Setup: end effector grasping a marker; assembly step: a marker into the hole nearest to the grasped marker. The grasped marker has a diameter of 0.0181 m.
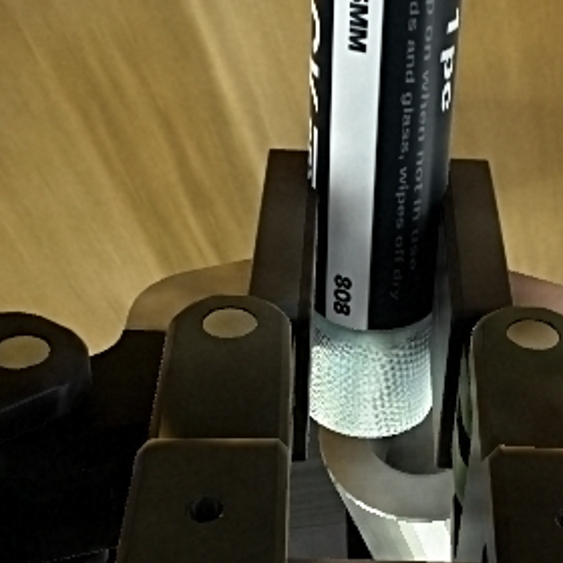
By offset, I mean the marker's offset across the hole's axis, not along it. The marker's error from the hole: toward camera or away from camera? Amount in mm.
Toward camera, 1.0 mm.
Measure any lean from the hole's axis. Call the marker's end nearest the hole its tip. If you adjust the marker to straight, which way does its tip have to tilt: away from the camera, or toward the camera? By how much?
Away from the camera, 16 degrees
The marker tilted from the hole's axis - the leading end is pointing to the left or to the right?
Left
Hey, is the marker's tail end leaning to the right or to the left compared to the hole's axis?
Right
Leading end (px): (367, 397)
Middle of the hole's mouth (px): (429, 414)
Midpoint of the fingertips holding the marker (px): (374, 222)
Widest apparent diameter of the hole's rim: 135 px
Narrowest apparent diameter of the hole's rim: 114 px
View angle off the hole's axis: 33°
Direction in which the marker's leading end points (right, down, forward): [-0.06, 0.85, 0.53]
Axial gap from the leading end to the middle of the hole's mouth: 11.6 mm
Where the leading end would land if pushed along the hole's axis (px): (385, 438)
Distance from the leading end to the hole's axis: 7.4 mm
